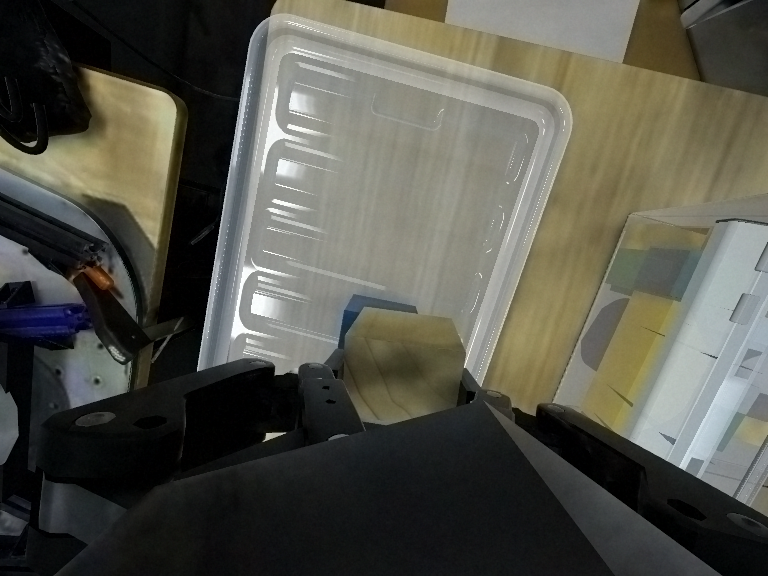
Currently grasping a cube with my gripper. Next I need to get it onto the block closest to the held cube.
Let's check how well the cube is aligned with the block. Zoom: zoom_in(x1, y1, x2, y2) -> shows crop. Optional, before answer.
zoom_in(320, 250, 530, 460)
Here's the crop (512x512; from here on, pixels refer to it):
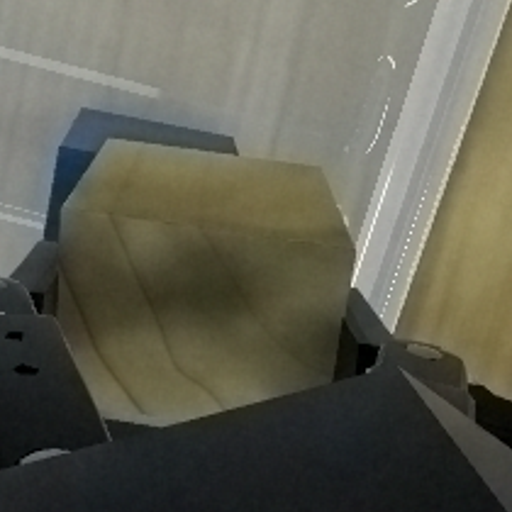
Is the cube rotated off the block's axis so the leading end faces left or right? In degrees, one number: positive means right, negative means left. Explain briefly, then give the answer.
Leading end at (200, 255)
50 mm back along its center line: (188, 365)
If it were straight, that would be at (207, 368)
The difference has a component of 19.8 px left
At about 5.7 px/mm, that's 19.8 / 5.7 = 3.5 mm
Its back end leans asin(3.5 / 50) = 4° that way, so its leading end points right
Final answer: 4
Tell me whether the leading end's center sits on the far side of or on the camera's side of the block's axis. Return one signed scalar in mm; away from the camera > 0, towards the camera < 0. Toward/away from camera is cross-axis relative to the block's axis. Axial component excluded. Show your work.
Leading end at (200, 255), block at (135, 253)
Gap along the axis ≈ 26.3 mm
Pushed straight on, it lands at (197, 217)
Its miss has a component of 38.3 px towards the camera
Scale that way ≈ 3.44 px/mm
Offset = 38.3 / 3.44 = 11.1 mm
Final answer: -11.1
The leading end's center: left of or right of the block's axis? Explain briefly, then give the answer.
Leading end at (200, 255), block at (135, 253)
Gap along the axis ≈ 26.3 mm
Pushed straight on, it lands at (197, 217)
Its miss has a component of 60.7 px right
Scale that way ≈ 3.64 px/mm
Offset = 60.7 / 3.64 = 16.7 mm
Final answer: Right
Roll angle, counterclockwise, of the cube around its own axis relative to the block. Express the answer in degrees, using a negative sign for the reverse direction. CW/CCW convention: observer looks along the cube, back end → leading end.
4
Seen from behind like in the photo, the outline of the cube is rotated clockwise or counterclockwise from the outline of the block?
counterclockwise
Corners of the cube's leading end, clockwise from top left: (107, 136), (322, 166), (289, 370), (86, 338)
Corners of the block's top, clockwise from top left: (57, 144), (248, 181), (208, 356), (27, 320)
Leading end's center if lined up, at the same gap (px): (129, 295)
